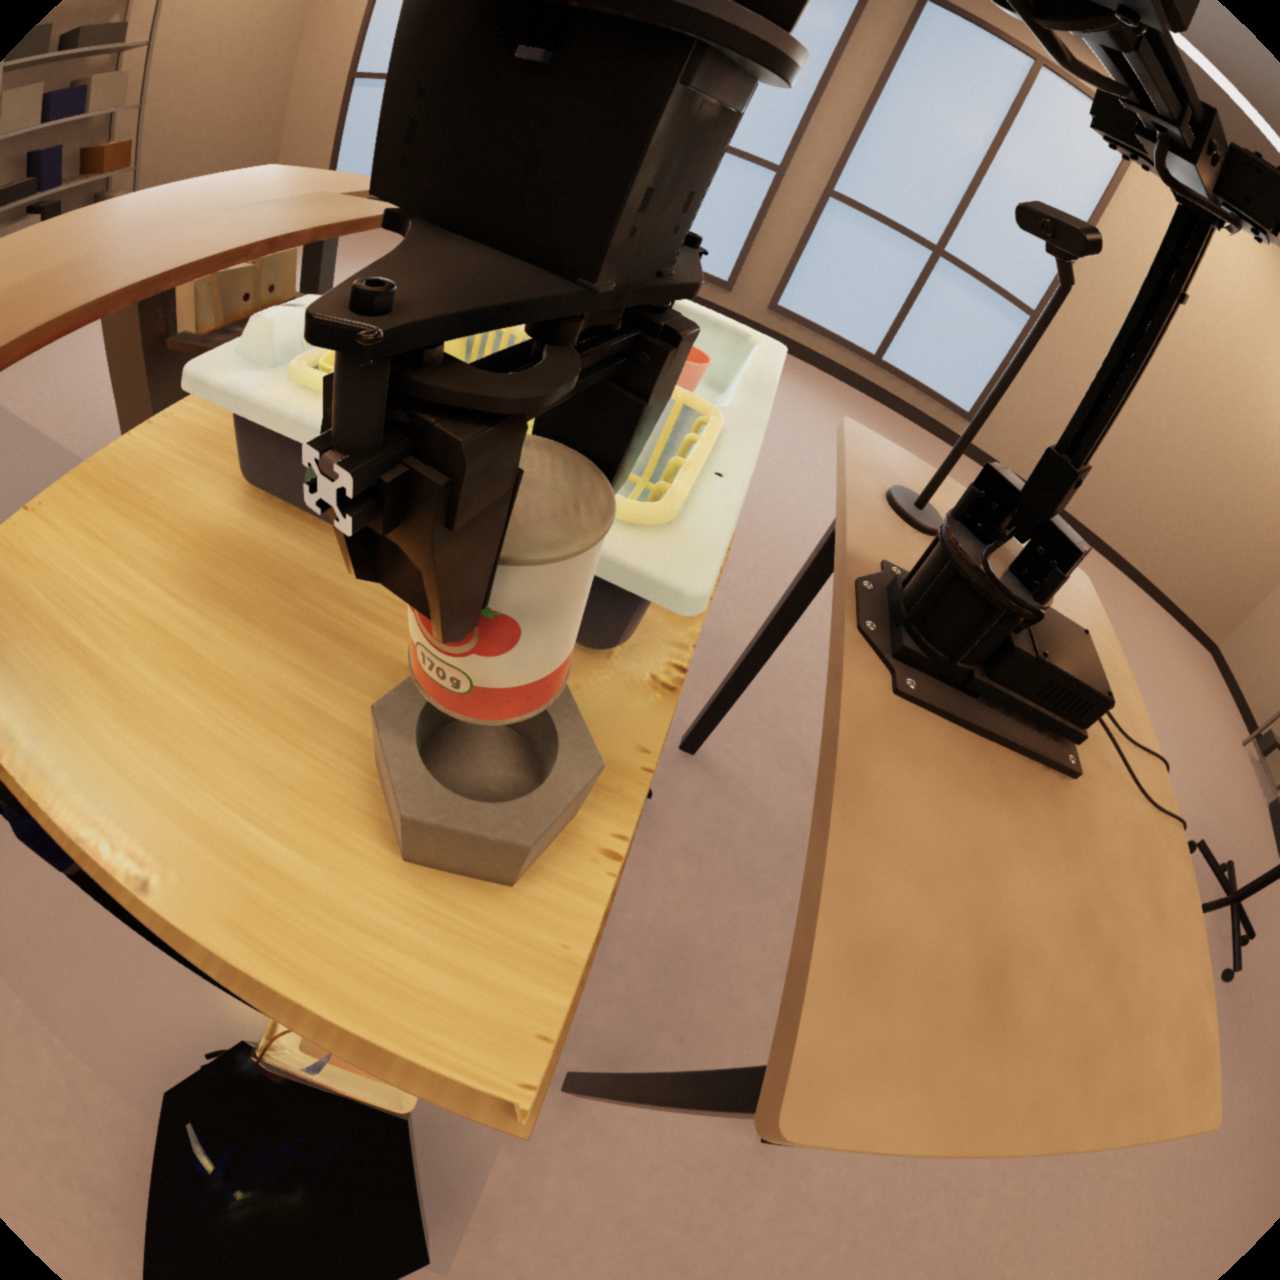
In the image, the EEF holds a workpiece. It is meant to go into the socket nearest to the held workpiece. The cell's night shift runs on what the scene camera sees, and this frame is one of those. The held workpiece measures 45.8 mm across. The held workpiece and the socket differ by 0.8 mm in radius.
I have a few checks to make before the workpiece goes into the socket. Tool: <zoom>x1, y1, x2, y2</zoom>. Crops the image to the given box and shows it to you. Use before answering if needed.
<zoom>230, 490, 630, 890</zoom>
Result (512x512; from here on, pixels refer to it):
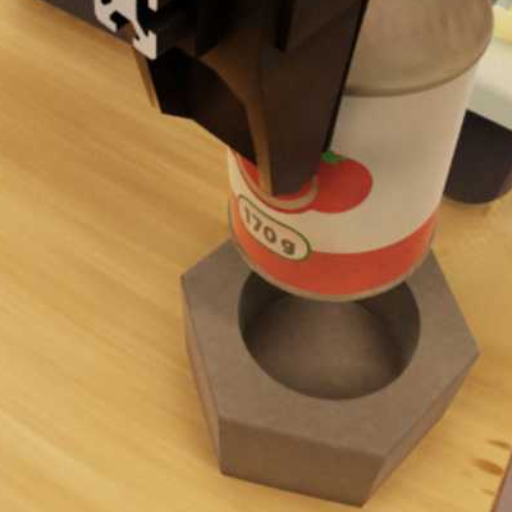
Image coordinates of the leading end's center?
[332, 213]
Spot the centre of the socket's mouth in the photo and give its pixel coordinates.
[330, 315]
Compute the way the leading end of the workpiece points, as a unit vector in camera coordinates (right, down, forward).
[-0.26, 0.63, 0.73]
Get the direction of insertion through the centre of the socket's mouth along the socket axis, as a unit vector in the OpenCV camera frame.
[-0.32, 0.63, 0.70]
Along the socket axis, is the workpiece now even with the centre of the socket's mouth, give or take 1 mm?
No
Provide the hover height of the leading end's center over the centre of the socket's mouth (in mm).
37 mm
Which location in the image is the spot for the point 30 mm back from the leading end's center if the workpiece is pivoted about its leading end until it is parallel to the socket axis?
[354, 115]
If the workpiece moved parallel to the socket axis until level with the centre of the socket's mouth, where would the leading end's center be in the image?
[314, 301]
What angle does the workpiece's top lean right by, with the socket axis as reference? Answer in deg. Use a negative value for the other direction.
-3.9
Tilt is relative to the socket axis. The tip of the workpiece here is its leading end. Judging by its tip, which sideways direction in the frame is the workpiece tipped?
Right
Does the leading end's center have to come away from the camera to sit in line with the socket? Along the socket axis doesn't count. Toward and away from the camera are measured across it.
No
